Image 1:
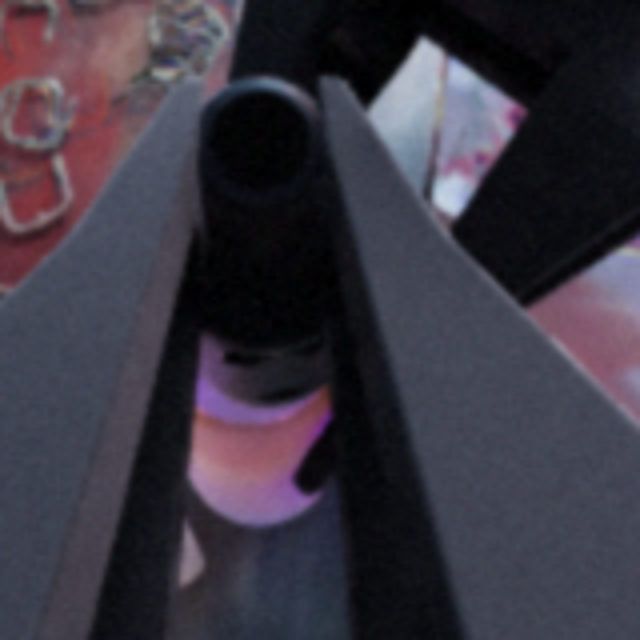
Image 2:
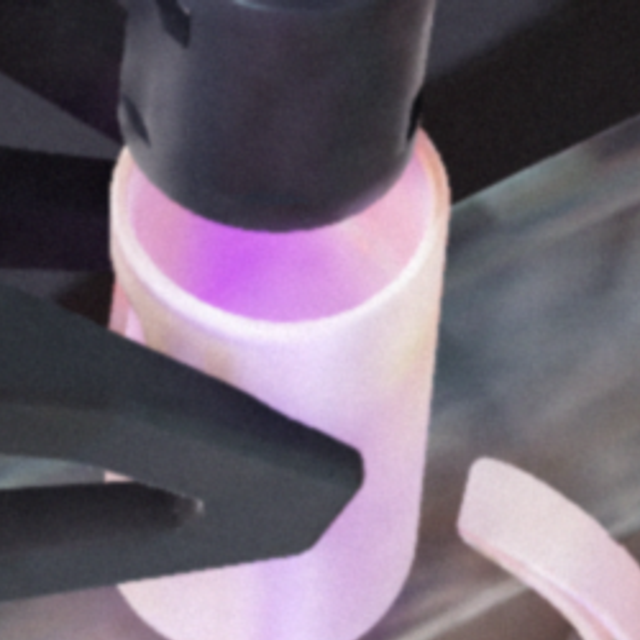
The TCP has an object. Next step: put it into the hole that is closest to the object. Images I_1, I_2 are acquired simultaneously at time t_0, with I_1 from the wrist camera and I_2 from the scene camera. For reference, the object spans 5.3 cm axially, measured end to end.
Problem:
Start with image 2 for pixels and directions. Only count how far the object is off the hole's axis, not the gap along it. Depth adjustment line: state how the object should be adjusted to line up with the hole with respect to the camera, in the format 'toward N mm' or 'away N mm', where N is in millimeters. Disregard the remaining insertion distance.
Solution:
toward 2 mm
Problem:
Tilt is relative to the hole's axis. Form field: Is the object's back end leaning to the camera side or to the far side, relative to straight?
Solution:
The back end leans 3° to the far side.
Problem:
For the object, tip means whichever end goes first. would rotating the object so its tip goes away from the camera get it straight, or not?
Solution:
yes
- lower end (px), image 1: (266, 296)
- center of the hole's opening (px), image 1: (250, 313)
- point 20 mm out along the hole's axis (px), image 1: (246, 259)
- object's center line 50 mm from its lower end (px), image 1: (259, 150)
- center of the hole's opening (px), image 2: (280, 195)
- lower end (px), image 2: (268, 121)
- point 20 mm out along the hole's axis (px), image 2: (288, 63)
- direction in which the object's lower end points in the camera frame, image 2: [-0.08, 0.58, 0.81]
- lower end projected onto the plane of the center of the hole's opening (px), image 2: (265, 175)
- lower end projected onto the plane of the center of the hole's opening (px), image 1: (267, 317)
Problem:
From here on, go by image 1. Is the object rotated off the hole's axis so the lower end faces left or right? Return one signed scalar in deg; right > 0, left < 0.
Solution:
0
